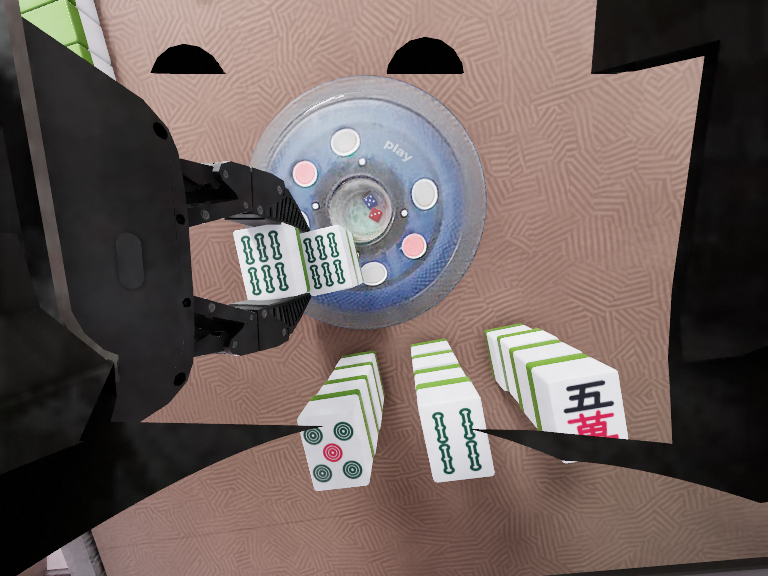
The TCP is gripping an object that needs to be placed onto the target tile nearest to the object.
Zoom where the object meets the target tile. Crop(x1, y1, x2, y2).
crop(190, 170, 390, 370)
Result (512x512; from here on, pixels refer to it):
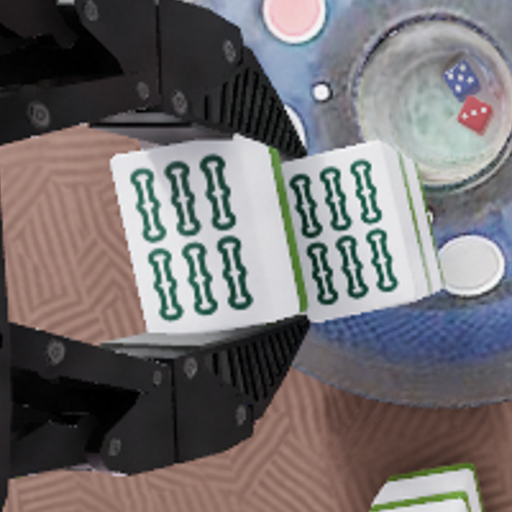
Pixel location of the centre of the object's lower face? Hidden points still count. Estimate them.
(238, 239)
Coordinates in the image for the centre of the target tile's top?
(343, 233)
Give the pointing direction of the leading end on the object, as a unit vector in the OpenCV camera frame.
[0.06, -0.10, 0.99]
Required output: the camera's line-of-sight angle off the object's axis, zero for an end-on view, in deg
27°
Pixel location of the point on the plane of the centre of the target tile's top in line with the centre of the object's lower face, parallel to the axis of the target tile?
(243, 239)
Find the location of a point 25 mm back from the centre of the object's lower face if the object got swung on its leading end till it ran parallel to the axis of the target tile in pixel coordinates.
(189, 239)
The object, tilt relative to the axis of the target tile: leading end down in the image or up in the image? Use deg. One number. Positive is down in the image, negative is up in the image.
0
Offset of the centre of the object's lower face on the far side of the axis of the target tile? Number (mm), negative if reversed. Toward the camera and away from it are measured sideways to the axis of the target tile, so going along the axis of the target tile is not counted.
31
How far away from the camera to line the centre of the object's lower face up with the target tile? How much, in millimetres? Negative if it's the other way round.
-31
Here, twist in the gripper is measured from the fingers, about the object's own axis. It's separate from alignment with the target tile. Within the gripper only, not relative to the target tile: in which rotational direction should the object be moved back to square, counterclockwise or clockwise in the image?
Clockwise
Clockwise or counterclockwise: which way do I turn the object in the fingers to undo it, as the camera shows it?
clockwise
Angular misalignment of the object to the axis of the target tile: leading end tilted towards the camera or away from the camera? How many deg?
away, 1°
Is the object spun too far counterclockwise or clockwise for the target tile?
Clockwise
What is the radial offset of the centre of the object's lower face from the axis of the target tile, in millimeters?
32 mm
